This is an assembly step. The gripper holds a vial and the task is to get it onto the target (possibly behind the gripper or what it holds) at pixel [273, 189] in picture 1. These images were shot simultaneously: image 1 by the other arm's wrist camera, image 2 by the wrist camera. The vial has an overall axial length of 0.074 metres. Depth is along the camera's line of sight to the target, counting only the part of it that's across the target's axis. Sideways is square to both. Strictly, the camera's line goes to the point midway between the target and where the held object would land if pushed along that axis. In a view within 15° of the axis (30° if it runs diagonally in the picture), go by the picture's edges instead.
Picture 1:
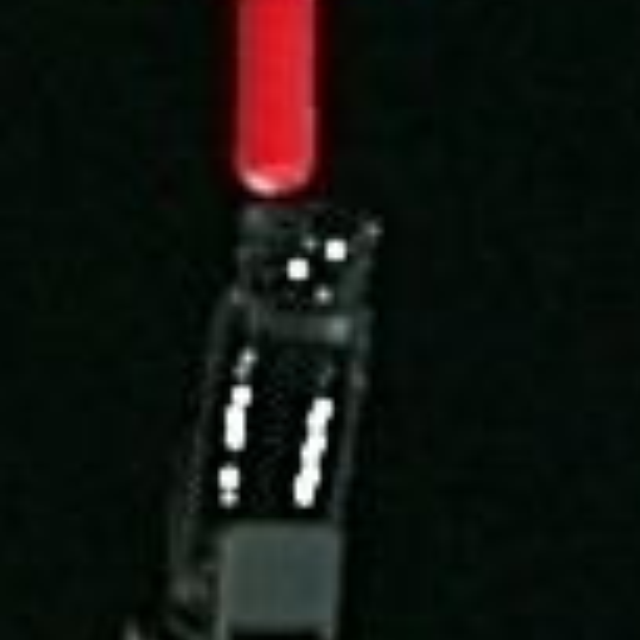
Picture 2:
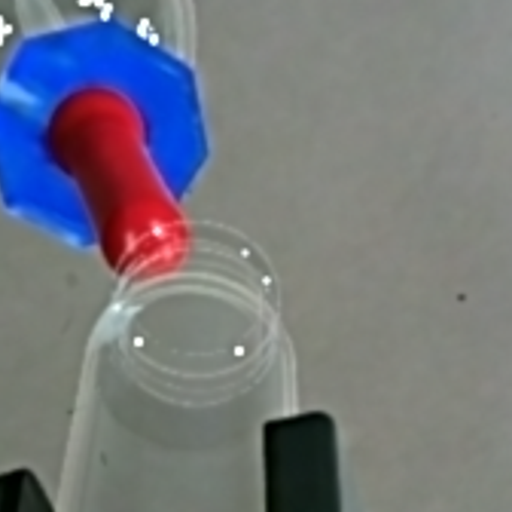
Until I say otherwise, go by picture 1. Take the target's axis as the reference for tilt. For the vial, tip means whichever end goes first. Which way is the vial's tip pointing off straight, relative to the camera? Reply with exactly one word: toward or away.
toward
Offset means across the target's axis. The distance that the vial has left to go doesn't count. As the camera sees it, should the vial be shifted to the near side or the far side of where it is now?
the far side
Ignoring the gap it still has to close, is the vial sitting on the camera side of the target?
Yes
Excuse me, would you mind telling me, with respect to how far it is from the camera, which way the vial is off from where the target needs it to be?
Too near the camera
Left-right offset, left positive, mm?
-6 mm
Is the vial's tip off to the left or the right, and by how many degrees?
The right, 8°
